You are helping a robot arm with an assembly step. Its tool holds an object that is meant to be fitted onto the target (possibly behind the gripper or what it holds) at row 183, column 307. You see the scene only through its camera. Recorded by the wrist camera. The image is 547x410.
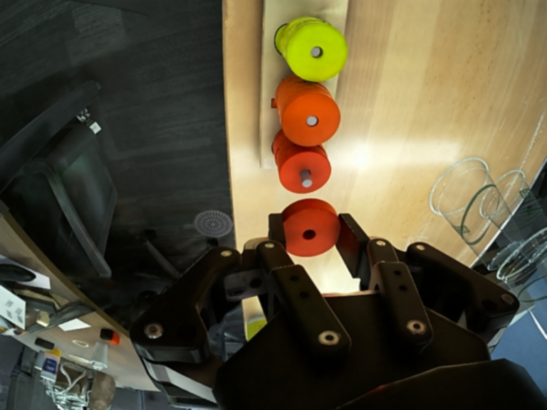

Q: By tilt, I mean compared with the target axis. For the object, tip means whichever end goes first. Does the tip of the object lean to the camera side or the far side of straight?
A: It leans to the far side, by 10°.
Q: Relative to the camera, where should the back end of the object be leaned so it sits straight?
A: Away from the camera
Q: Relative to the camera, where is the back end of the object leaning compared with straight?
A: Toward the camera
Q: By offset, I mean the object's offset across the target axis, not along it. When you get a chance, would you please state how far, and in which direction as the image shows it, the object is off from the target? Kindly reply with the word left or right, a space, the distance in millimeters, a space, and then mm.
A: left 6 mm
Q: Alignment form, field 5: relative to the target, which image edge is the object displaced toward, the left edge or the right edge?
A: Left edge
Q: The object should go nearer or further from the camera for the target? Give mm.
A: Nearer, 5 mm.
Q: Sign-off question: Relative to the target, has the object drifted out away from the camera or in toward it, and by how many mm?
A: Out away from the camera, 5 mm
